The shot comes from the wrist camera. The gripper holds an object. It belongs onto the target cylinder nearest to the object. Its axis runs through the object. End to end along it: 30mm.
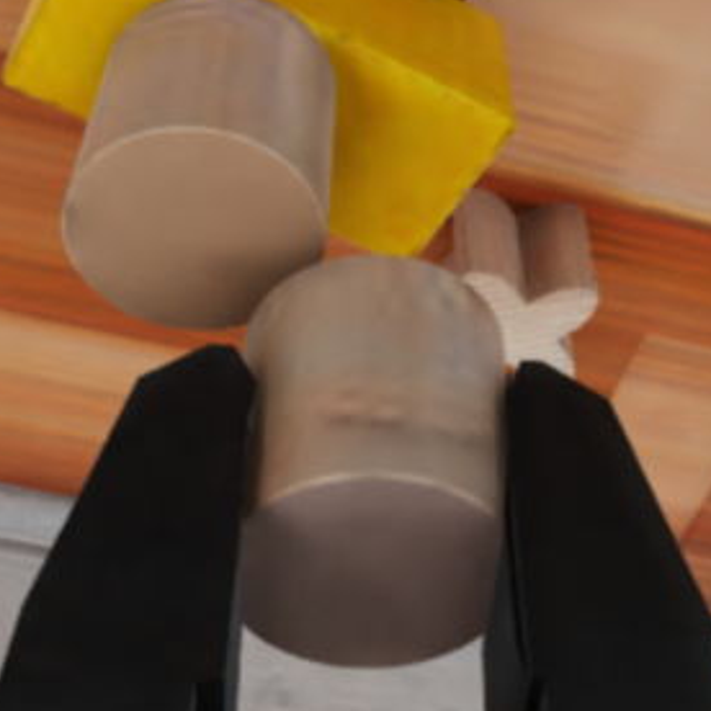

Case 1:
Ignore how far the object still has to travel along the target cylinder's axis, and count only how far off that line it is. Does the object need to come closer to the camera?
Yes.
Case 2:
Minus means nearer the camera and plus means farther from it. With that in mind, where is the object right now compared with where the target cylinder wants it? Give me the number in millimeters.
+12 mm
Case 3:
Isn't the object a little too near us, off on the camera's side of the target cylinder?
No
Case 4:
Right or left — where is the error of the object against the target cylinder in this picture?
Right
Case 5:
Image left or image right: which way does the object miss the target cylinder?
Image right
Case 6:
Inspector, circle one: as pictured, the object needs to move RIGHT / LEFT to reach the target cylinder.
Left
